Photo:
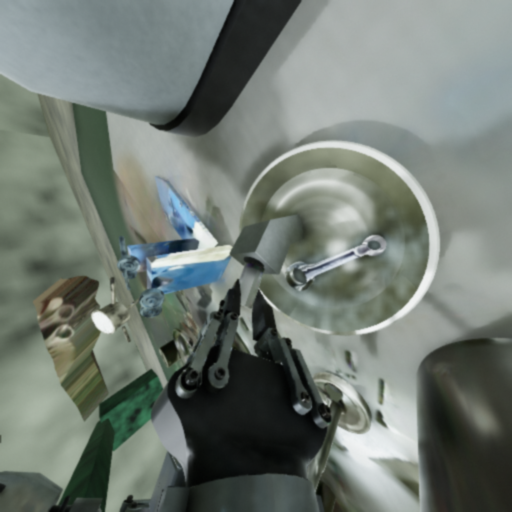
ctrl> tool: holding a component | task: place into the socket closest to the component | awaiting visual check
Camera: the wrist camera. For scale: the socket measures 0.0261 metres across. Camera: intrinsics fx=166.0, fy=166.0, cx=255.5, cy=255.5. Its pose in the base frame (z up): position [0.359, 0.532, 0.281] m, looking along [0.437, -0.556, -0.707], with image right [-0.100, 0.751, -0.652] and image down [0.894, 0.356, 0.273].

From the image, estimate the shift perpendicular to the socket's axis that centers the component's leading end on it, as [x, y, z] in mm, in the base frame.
[-0.7, -2.9, 1.4]
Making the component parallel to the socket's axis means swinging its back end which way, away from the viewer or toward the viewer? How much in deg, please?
toward, 4°
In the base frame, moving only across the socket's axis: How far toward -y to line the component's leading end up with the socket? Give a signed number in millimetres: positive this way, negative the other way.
+2.9
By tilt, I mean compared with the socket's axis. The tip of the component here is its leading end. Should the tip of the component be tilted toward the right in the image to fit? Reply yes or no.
yes
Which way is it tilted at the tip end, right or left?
left
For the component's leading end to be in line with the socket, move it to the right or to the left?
left
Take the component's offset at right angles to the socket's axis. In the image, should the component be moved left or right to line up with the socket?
Left
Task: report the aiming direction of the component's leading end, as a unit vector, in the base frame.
[-0.65, -0.27, -0.71]
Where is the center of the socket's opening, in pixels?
x=253, y=262
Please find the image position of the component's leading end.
x=255, y=266
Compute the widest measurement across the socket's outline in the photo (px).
22 px
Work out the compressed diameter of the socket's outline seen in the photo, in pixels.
9 px
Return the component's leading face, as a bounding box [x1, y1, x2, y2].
[245, 261, 265, 270]
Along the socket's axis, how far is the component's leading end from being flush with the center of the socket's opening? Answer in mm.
2.9 mm
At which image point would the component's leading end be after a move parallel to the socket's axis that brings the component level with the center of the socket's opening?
x=256, y=263
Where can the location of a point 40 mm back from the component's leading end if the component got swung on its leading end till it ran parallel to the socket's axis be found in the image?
x=240, y=297
